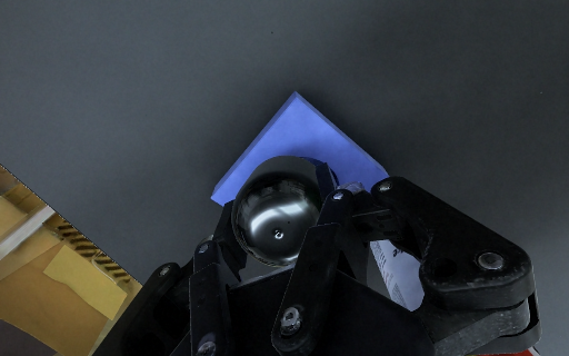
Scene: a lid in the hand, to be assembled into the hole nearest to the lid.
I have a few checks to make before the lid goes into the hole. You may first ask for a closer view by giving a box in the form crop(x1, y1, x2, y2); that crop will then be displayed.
crop(200, 100, 420, 320)
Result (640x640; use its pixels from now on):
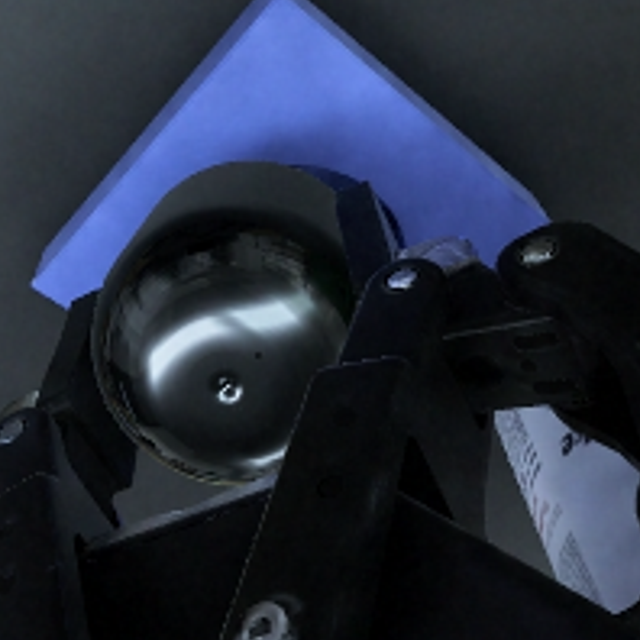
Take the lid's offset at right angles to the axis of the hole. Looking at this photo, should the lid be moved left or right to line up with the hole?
It should be moved right.
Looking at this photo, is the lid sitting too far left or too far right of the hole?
It's sitting too far left.
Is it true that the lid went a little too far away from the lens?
No
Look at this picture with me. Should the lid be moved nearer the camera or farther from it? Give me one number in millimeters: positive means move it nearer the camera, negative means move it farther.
-5.8 mm
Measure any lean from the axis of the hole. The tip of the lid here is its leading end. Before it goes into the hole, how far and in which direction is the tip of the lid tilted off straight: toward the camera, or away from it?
12.9° away from the camera
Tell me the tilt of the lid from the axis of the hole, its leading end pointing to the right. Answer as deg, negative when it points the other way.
4.9
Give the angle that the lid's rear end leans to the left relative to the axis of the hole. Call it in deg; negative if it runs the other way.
4.9
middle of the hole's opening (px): [290, 271]
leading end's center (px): [252, 279]
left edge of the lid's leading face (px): [133, 285]
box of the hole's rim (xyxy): [173, 165, 407, 365]
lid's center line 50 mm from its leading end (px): [227, 380]
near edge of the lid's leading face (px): [244, 160]
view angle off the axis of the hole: 31.3 degrees
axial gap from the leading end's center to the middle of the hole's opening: 11.4 mm
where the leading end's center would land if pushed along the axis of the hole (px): [251, 253]
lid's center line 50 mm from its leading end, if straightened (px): [259, 437]
